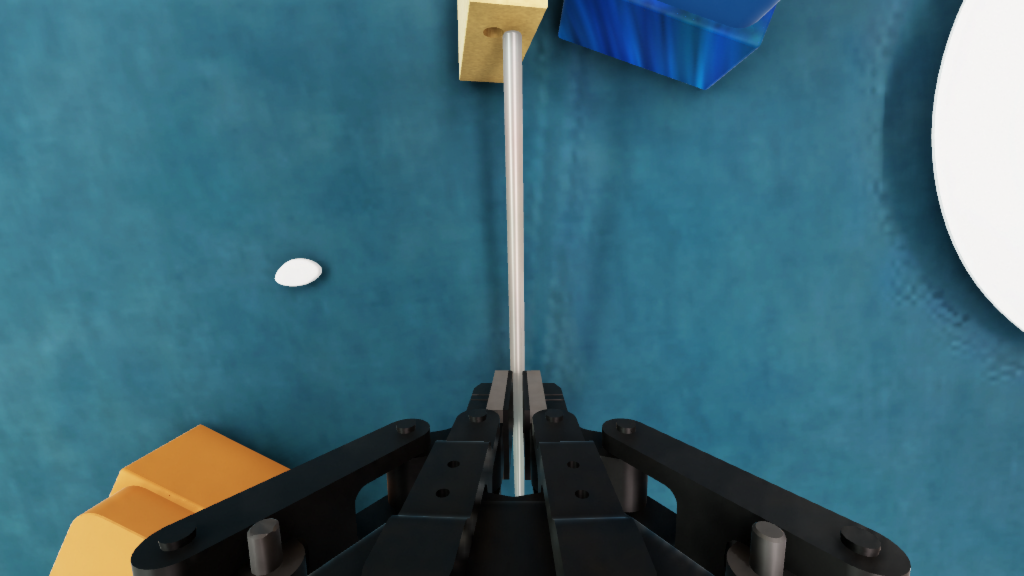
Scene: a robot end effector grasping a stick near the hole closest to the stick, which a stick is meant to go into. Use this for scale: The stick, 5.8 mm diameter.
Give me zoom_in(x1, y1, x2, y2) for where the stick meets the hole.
zoom_in(410, 0, 590, 180)
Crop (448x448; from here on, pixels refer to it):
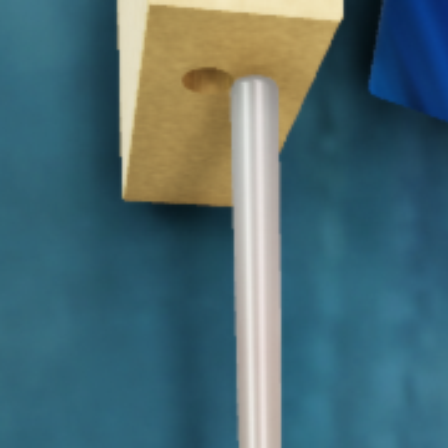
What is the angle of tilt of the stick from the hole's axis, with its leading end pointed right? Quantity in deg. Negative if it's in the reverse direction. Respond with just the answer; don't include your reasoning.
-1
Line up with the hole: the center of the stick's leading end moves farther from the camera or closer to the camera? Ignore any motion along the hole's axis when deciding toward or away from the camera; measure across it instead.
Farther
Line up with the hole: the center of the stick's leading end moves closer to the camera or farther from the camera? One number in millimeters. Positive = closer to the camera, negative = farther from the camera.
-4.2
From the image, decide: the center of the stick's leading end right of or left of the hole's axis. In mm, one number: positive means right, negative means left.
5.8
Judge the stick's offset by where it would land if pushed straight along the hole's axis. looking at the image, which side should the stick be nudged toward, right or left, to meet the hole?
left
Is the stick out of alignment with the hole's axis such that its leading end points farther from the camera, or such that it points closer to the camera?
Closer
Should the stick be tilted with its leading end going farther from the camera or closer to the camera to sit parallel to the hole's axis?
Farther
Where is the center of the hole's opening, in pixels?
(207, 81)
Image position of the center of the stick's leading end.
(254, 81)
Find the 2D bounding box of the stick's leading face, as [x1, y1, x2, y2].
[230, 72, 278, 89]
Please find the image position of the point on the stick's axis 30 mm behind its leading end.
(258, 341)
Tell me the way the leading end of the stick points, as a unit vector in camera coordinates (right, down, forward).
[-0.02, -0.97, -0.25]
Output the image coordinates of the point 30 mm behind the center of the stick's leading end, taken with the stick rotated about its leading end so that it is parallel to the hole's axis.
(256, 335)
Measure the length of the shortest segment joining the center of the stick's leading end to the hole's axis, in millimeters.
7.1 mm
